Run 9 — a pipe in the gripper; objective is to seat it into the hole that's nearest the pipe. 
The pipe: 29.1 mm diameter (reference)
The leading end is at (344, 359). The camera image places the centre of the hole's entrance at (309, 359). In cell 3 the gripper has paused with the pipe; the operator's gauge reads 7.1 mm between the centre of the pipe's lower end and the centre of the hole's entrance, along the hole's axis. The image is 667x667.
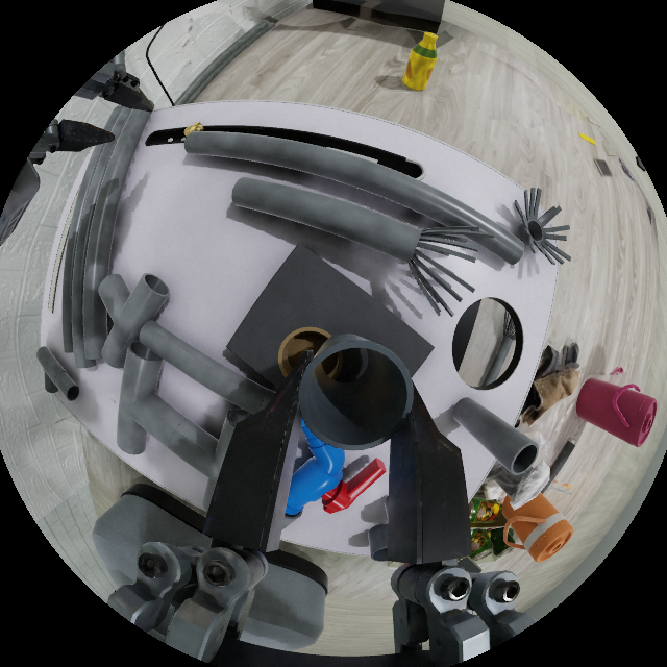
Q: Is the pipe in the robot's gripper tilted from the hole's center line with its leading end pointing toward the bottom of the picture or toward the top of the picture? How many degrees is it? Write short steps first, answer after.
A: Leading end at (344, 359)
50 mm back along its center line: (350, 379)
If it were straight, that would be at (349, 387)
The difference has a component of 8.2 px toward the top of the picture
At about 2.81 px/mm, that's 8.2 / 2.81 = 2.9 mm
Its back end leans asin(2.9 / 50) = 3° that way, so its leading end points toward the bottom of the picture
Answer: down, 3 degrees
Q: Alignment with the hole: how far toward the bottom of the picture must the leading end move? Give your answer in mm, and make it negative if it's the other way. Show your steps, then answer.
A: Leading end at (344, 359), hole at (309, 359)
Gap along the axis ≈ 7.1 mm
Pushed straight in, it lands at (344, 357)
Its miss has a component of 2.4 px toward the top of the picture
Scale that way ≈ 1.72 px/mm
Offset = 2.4 / 1.72 = 1.4 mm
Answer: 1.4
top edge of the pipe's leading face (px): (344, 332)
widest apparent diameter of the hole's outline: 57 px
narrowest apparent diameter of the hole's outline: 55 px
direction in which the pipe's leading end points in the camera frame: [0.01, -0.03, 1.00]
